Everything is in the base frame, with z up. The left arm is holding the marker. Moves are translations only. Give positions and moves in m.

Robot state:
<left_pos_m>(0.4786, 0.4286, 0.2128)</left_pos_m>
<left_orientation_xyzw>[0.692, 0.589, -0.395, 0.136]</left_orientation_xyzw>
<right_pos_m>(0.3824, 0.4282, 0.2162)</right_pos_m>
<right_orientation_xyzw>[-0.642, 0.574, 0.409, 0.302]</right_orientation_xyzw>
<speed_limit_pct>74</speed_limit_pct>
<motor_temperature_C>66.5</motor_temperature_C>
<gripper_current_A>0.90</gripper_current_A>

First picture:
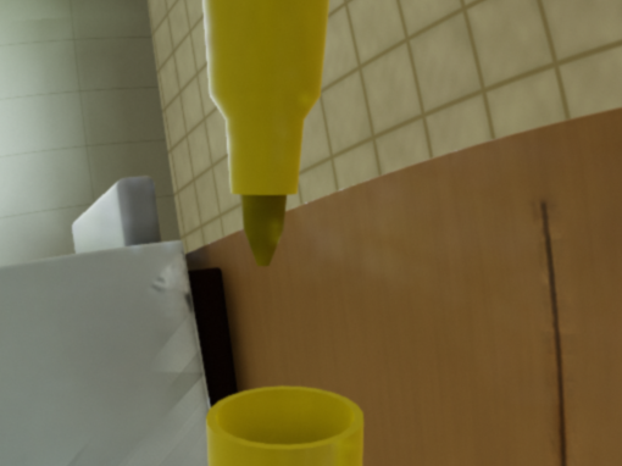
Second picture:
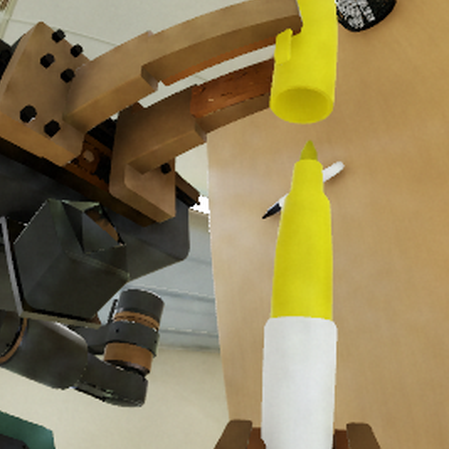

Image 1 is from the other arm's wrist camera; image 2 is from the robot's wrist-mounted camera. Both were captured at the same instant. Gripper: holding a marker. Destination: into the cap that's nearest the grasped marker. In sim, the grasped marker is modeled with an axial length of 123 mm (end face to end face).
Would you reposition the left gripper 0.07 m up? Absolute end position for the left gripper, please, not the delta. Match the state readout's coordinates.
(0.4786, 0.4286, 0.2828)
